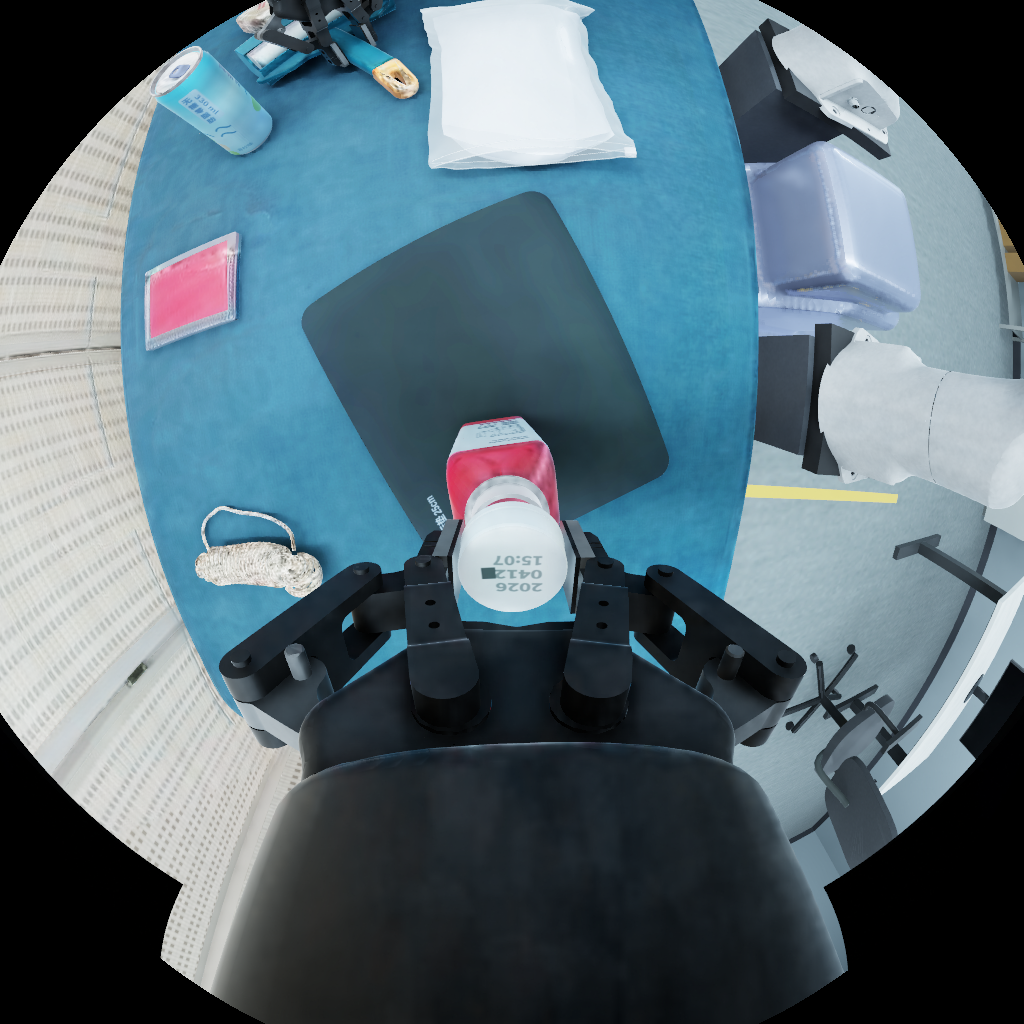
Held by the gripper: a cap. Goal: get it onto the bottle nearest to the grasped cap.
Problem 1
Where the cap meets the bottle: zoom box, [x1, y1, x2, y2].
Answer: [440, 450, 610, 620]
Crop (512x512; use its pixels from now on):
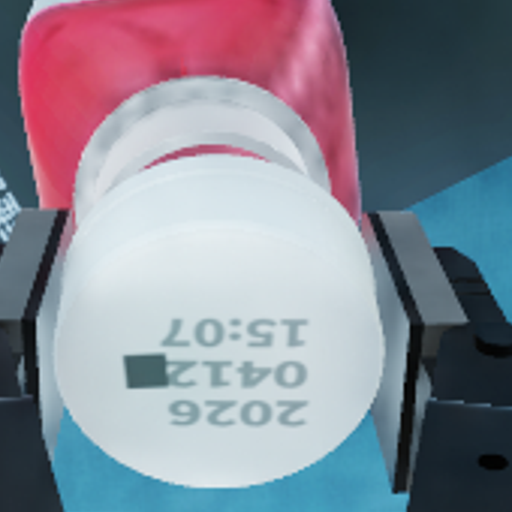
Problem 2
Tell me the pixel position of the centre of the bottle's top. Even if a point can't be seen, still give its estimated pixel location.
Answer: [210, 244]
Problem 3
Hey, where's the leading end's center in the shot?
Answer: [217, 292]
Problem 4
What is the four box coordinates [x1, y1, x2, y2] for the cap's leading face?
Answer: [62, 153, 370, 412]
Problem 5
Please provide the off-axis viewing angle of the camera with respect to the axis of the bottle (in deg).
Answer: 23 degrees
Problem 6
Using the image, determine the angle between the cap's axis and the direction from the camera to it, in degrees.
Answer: 34 degrees
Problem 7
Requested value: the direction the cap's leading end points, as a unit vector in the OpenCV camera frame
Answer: [-0.01, -0.48, 0.88]
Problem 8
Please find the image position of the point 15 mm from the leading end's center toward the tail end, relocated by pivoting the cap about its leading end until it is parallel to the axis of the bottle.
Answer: [225, 345]
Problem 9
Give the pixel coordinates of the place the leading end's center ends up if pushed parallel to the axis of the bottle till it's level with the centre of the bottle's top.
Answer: [209, 241]
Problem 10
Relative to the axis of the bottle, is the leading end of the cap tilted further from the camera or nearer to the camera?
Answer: Nearer
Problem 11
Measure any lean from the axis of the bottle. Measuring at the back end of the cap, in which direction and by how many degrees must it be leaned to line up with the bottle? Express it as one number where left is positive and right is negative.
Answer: -4°
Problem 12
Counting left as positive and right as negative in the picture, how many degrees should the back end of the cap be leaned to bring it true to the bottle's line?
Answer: -4°
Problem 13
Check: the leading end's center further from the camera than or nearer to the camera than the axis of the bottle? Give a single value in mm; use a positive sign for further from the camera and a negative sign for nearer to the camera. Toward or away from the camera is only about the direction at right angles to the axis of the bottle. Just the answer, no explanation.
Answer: -0.4
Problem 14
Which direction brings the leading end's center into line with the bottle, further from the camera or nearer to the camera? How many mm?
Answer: Further, 0.4 mm
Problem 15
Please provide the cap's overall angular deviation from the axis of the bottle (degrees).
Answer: 9 degrees
